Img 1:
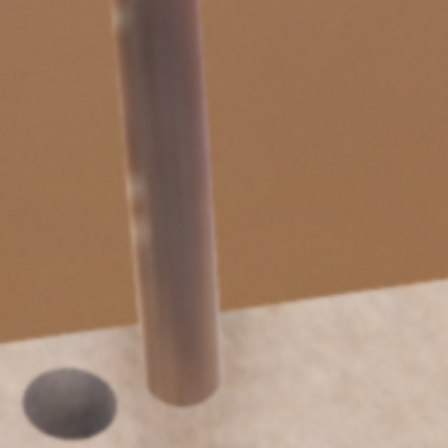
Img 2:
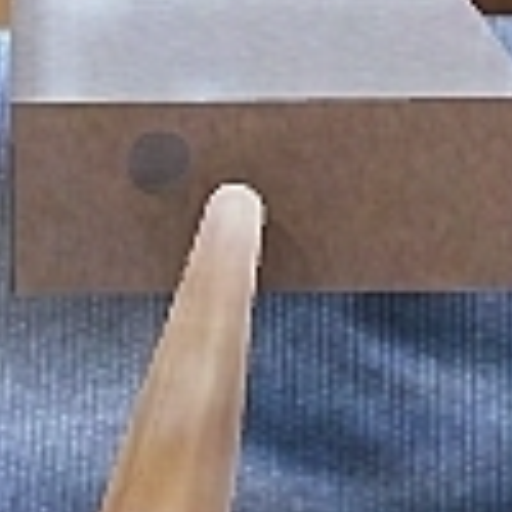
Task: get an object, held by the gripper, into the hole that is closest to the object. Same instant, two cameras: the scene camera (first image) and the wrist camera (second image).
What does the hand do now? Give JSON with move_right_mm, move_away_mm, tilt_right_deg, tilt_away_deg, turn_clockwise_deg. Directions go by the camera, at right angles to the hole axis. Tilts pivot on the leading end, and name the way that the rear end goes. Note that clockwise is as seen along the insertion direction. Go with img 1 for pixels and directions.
{"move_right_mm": -8.1, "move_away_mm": 1.2, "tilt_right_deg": 8, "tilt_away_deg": -4, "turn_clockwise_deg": 0}

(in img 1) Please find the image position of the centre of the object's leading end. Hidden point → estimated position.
[184, 389]

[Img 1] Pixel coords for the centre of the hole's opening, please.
[69, 403]

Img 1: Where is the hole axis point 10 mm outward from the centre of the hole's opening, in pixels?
[79, 313]

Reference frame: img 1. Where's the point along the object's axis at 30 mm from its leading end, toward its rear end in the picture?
[161, 83]

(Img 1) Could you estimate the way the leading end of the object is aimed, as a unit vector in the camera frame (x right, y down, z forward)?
[0.06, 0.72, 0.69]

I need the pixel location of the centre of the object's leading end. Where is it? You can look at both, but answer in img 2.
[234, 210]

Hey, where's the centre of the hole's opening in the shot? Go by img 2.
[160, 163]

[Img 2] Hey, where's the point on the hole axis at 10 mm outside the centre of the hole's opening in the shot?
[164, 189]

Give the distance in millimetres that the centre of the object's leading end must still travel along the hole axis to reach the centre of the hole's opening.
4.4 mm

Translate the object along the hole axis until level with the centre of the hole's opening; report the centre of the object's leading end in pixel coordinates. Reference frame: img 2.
[231, 199]

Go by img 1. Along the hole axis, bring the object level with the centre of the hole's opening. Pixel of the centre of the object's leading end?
[180, 429]

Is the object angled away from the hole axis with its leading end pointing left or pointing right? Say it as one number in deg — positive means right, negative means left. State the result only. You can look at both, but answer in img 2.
+4.5
